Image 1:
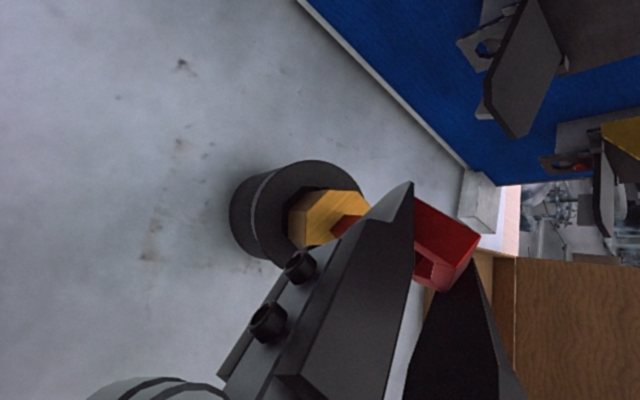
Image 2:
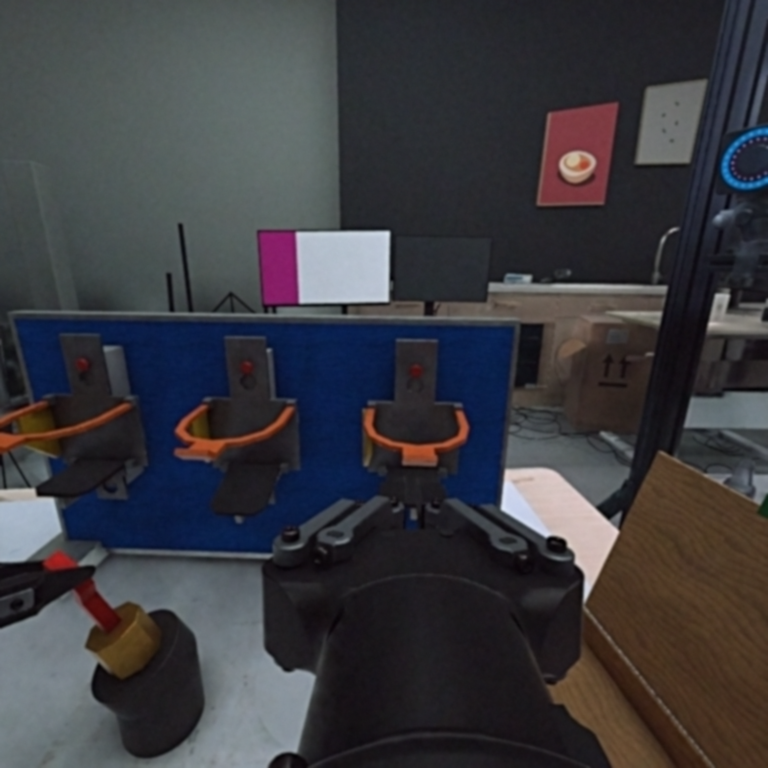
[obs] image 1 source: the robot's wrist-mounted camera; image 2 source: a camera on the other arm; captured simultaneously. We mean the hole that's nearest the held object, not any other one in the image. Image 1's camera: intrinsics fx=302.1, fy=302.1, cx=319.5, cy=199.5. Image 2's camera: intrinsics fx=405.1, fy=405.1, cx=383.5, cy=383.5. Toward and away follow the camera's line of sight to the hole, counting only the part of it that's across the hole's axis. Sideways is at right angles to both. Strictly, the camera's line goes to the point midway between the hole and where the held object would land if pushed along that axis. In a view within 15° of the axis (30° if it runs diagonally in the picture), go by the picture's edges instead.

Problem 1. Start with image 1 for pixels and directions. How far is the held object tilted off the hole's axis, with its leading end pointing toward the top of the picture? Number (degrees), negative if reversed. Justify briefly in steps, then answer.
Leading end at (318, 224)
50 mm back along its center line: (363, 232)
If it were straight, that would be at (357, 239)
The difference has a component of 8.8 px toward the top of the picture
At about 2.73 px/mm, that's 8.8 / 2.73 = 3.2 mm
Its back end leans asin(3.2 / 50) = 4° that way, so its leading end points toward the bottom of the picture
=> -4
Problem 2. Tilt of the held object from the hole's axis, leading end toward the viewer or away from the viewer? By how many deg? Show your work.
Leading end at (318, 224)
50 mm back along its center line: (363, 232)
If it were straight, that would be at (357, 239)
The difference has a component of 3.3 px away from the viewer
At about 2.49 px/mm, that's 3.3 / 2.49 = 1.3 mm
Its back end leans asin(1.3 / 50) = 1° that way, so its leading end points toward the viewer
=> 1° toward
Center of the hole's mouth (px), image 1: (314, 218)
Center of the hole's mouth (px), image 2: (136, 651)
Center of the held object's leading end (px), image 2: (137, 652)
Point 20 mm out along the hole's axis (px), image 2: (119, 636)
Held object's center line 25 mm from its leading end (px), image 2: (117, 630)
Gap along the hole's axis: 1.8 mm
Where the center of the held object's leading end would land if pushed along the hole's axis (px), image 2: (138, 653)
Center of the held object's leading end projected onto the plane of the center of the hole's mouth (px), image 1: (317, 224)
